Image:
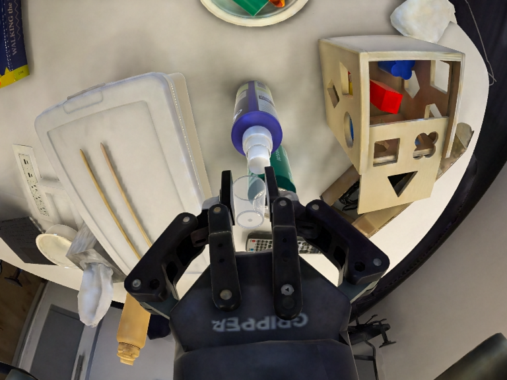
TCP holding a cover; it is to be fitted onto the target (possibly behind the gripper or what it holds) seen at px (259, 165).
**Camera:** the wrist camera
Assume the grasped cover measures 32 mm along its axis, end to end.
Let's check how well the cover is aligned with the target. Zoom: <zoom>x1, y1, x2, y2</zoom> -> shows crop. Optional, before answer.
<zoom>210, 150, 330, 270</zoom>
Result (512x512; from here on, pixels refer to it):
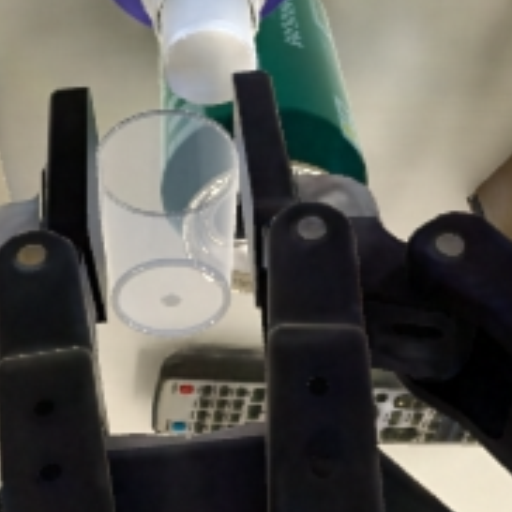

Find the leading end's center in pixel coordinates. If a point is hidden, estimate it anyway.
(166, 164)

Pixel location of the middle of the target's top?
(209, 68)

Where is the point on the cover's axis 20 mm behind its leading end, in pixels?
(169, 247)

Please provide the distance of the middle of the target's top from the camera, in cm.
19.2 cm

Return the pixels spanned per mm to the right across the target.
5.4

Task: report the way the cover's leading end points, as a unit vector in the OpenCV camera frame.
[-0.04, -0.68, 0.73]

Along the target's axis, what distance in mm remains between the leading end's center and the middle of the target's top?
17 mm

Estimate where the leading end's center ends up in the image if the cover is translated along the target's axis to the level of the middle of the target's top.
(165, 107)

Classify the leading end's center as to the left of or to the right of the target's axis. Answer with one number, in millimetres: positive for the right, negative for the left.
-9

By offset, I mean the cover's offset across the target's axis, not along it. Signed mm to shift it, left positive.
-9 mm

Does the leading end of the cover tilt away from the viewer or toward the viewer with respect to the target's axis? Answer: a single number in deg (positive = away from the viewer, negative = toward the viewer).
-4

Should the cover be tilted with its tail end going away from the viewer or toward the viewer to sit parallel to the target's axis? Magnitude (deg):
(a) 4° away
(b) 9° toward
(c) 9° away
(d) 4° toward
d

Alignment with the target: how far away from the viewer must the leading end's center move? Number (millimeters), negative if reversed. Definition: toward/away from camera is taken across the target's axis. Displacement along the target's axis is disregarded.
-8

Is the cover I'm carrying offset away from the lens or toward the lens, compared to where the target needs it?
It's offset away from the lens.

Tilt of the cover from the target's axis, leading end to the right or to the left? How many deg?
1° left
